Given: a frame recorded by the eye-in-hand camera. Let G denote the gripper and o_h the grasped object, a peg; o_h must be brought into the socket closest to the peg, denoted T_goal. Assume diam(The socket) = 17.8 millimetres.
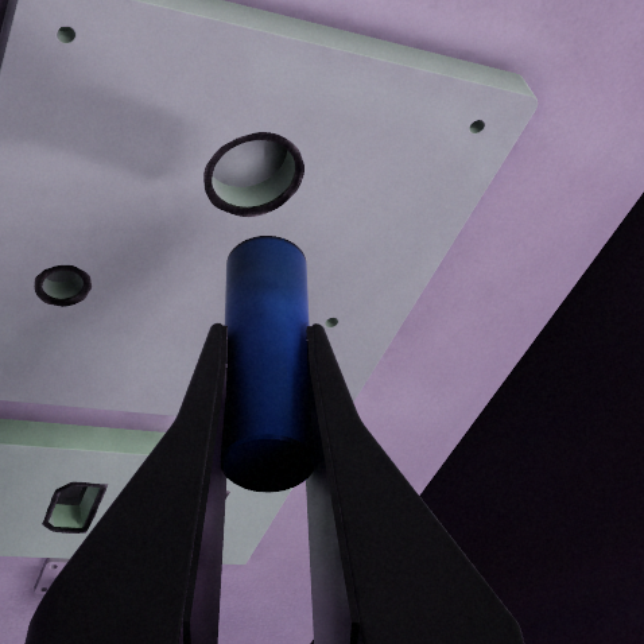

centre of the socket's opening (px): [254, 175]
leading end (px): [266, 264]
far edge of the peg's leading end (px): [275, 292]
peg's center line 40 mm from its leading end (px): [267, 420]
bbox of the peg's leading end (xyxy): [226, 233, 306, 292]
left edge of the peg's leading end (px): [227, 271]
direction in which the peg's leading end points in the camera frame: [0.01, -0.73, 0.69]
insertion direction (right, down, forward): [-0.20, -0.71, 0.68]
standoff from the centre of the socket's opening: 24.5 mm
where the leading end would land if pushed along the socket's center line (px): [242, 188]
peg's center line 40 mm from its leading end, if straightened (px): [315, 416]
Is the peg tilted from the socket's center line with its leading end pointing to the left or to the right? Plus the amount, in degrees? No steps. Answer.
right, 12°
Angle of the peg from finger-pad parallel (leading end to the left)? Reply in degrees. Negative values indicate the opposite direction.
0
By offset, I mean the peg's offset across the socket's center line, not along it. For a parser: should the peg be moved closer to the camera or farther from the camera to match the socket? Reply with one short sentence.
It should be moved closer to the camera.
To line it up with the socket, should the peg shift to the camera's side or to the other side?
the camera's side
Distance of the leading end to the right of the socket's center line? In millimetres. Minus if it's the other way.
-3.3
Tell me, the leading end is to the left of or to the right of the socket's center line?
left
